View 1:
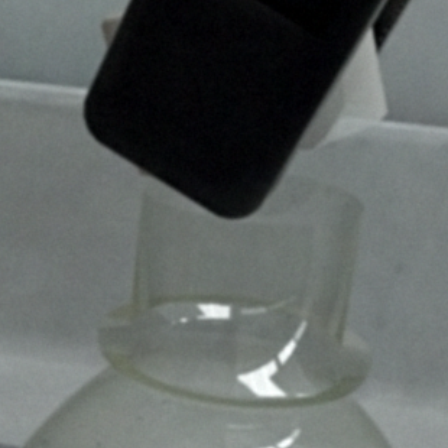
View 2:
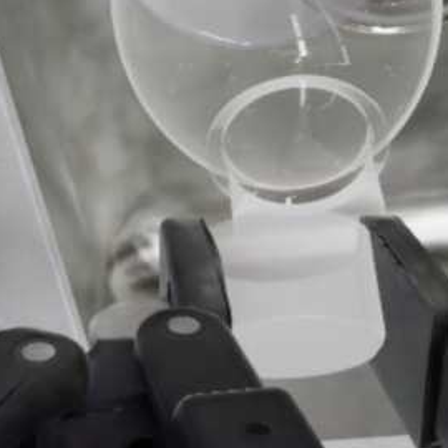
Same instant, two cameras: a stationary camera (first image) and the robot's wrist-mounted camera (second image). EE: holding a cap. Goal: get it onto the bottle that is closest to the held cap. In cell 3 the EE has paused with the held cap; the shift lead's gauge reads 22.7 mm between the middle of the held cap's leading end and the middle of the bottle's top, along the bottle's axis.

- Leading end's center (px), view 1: (260, 139)
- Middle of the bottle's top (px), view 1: (235, 335)
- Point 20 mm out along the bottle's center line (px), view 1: (254, 172)
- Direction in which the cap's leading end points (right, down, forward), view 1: [0.25, 0.91, 0.32]
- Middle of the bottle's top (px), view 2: (297, 154)
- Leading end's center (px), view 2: (280, 247)
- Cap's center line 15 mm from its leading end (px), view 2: (289, 334)
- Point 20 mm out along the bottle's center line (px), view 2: (310, 232)
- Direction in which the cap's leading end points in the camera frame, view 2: [-0.01, -0.85, 0.52]
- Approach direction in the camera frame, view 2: [0.04, -0.63, 0.77]
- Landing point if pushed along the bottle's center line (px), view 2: (268, 157)
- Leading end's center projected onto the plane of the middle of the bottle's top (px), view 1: (239, 321)
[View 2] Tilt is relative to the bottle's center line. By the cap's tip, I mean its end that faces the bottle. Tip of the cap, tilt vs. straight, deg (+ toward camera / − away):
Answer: 19°
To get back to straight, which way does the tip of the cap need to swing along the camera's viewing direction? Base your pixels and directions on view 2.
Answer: Away from the camera
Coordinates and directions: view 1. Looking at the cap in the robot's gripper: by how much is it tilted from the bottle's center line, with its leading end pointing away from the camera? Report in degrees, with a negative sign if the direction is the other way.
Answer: -2
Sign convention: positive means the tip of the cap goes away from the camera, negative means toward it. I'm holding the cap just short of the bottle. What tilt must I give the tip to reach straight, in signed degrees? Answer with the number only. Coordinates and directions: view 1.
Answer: 2
